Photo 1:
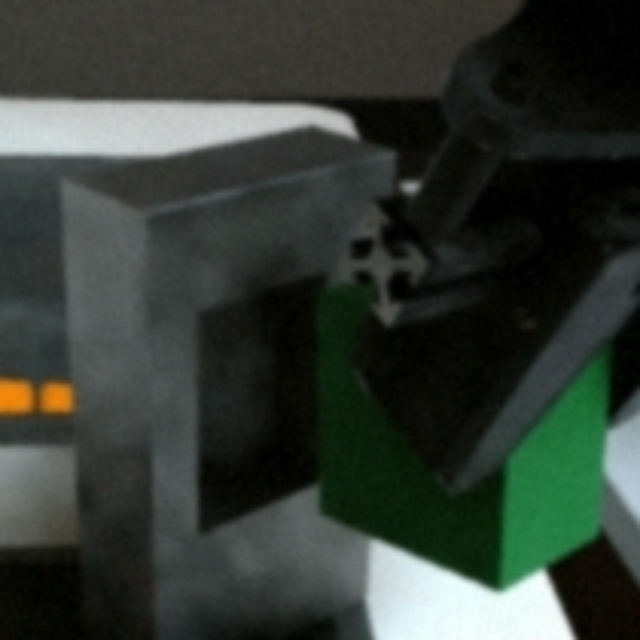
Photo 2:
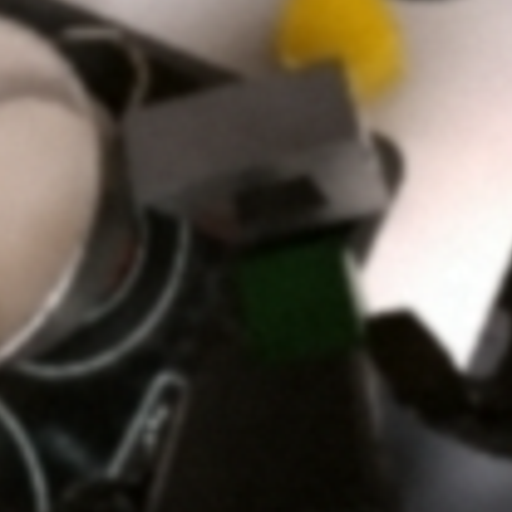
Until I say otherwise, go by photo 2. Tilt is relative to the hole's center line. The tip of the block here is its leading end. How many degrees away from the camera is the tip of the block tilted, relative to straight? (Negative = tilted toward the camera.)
5°
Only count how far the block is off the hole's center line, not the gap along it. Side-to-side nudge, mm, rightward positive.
-5.0 mm
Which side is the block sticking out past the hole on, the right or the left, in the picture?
right
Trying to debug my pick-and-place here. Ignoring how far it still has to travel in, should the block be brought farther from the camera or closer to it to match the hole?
Farther
